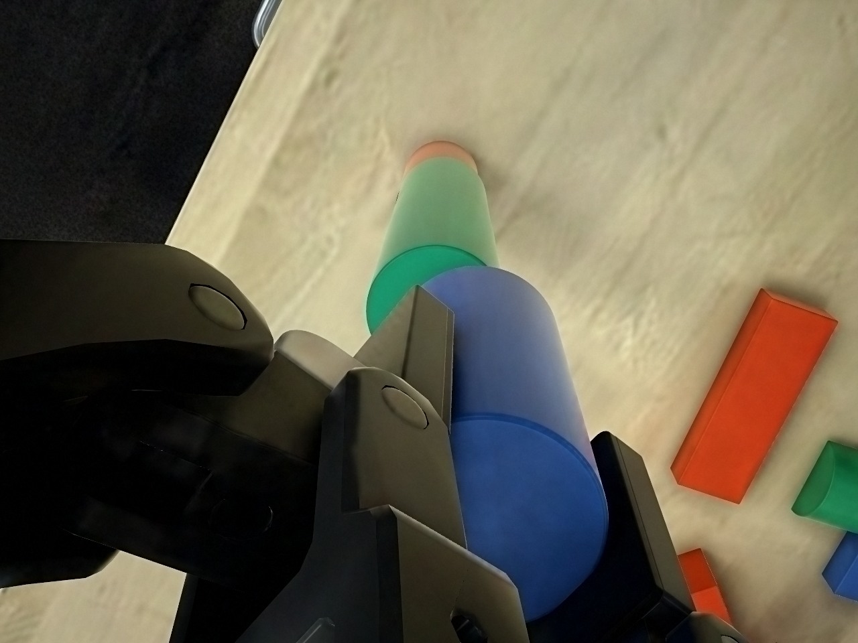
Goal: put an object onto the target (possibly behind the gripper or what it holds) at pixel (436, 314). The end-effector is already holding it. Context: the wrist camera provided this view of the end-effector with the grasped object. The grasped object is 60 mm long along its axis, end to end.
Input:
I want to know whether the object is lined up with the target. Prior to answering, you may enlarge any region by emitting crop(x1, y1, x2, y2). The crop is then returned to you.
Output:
crop(190, 90, 720, 620)
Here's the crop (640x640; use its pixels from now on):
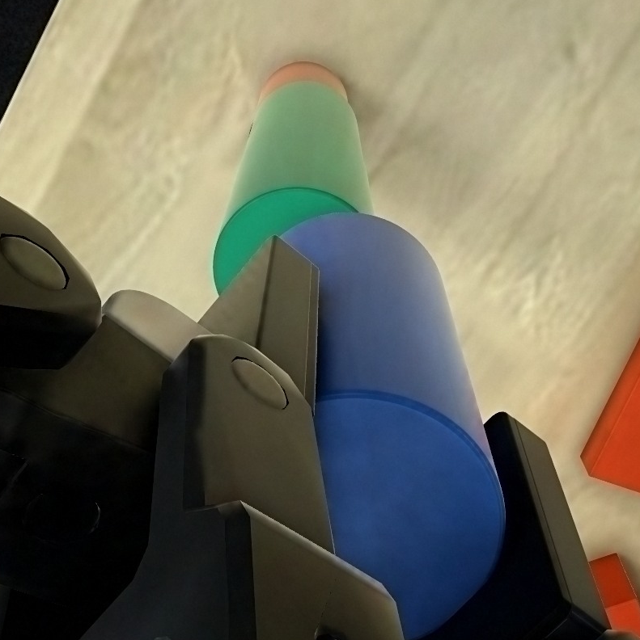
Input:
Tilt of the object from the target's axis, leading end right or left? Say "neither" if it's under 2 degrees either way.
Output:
neither
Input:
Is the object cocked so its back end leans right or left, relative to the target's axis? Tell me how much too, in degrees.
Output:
1 degree left
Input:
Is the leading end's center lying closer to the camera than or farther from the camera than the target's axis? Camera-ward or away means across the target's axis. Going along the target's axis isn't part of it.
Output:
Closer
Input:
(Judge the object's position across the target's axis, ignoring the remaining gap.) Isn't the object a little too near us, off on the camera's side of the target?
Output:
Yes
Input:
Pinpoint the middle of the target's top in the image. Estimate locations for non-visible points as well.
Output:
(297, 270)
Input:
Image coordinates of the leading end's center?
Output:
(346, 305)
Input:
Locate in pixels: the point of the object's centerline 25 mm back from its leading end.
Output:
(348, 377)
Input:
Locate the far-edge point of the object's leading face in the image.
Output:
(345, 394)
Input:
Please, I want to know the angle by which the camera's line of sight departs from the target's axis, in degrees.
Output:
19
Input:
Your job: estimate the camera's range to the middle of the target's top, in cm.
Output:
18.5 cm
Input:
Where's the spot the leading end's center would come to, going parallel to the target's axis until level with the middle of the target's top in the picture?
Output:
(342, 251)
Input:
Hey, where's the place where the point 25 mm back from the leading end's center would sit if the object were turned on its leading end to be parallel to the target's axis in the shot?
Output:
(350, 377)
